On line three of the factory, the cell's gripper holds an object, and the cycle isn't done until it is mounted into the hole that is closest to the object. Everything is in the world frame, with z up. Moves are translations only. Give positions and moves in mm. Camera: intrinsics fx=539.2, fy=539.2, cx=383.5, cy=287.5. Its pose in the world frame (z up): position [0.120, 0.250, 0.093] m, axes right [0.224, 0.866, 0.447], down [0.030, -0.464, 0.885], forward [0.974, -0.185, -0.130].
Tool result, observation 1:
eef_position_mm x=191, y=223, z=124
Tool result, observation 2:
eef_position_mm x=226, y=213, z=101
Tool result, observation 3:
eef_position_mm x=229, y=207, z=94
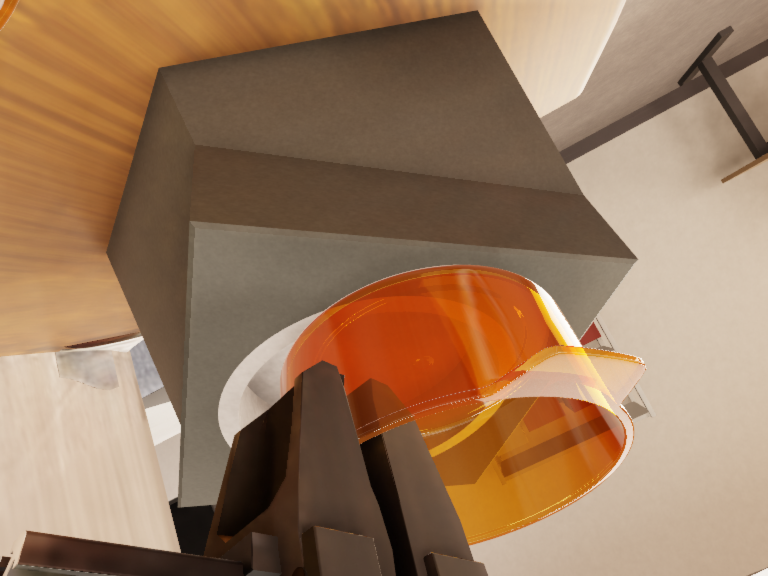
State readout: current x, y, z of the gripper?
x=229, y=207, z=94
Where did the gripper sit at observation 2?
x=226, y=213, z=101
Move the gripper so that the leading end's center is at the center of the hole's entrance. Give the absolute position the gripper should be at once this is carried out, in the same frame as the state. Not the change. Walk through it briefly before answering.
Now at x=229, y=207, z=94
Move by x=13, y=-22, z=5
x: 229 + 13 = 242
y: 207 - 22 = 185
z: 94 + 5 = 99
So: x=242, y=185, z=99
